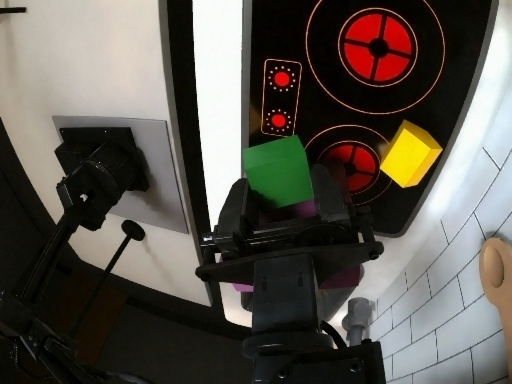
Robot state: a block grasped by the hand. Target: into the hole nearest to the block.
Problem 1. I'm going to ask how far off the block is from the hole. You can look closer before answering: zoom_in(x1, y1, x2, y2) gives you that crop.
zoom_in(200, 100, 350, 250)
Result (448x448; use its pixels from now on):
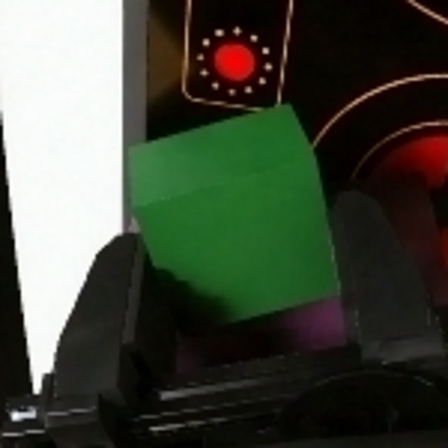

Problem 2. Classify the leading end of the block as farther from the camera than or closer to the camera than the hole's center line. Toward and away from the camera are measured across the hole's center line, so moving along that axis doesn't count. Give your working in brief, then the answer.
Leading end at (252, 280), hole at (219, 380)
Gap along the axis ≈ 10.8 mm
Pushed straight in, it lands at (260, 313)
Its miss has a component of 53.3 px farther from the camera
Scale that way ≈ 2.85 px/mm
Offset = 53.3 / 2.85 = 18.7 mm
Answer: Farther

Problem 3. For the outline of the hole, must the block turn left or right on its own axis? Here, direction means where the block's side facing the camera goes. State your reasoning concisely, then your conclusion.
Across its leading end, its midline runs from (175, 300) to (329, 259)
Matched to the hole, that would run from (176, 289) to (331, 270)
So it's rolled about 12° right
Answer: Left

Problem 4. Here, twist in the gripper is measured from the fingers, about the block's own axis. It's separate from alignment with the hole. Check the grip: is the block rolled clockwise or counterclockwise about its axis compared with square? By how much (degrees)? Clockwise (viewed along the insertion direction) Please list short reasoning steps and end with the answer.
Across its leading end, its midline runs from (175, 300) to (329, 259)
Square in the fingers, that would run from (175, 294) to (330, 265)
So it's rolled about 7° counterclockwise
Answer: Counterclockwise, 7°
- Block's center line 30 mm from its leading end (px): (223, 177)
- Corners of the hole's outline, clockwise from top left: (141, 342), (311, 325), (310, 424), (120, 436)
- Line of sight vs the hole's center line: 45°
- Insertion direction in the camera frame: [0.26, 0.76, 0.60]
